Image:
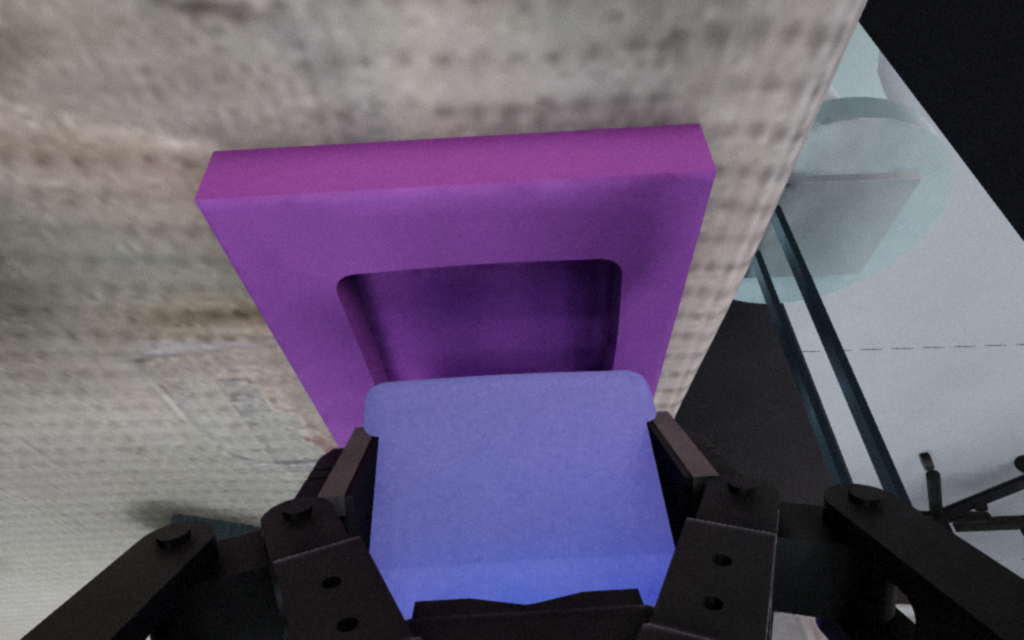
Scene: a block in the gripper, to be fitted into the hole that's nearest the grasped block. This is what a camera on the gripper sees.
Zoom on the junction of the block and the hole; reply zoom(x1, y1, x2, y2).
zoom(240, 60, 820, 640)
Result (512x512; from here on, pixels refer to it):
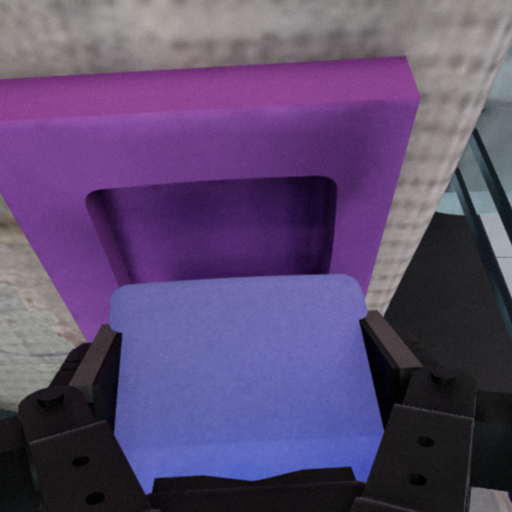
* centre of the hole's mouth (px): (220, 255)
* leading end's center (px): (238, 331)
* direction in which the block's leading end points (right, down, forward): [-0.05, -0.79, 0.61]
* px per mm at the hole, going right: 3.1
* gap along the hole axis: 19.6 mm
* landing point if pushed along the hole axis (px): (236, 280)

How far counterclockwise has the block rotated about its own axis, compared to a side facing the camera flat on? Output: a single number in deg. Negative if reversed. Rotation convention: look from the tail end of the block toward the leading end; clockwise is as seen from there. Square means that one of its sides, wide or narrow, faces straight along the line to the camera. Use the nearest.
-1

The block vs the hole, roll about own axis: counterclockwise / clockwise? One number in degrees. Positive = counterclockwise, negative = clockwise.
-2

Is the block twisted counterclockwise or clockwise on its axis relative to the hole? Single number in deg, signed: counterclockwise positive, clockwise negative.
-2

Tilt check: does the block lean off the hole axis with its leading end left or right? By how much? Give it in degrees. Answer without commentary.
1 degree left

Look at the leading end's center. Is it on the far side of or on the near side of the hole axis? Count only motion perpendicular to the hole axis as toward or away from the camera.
far side

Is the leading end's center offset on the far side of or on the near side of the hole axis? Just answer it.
far side
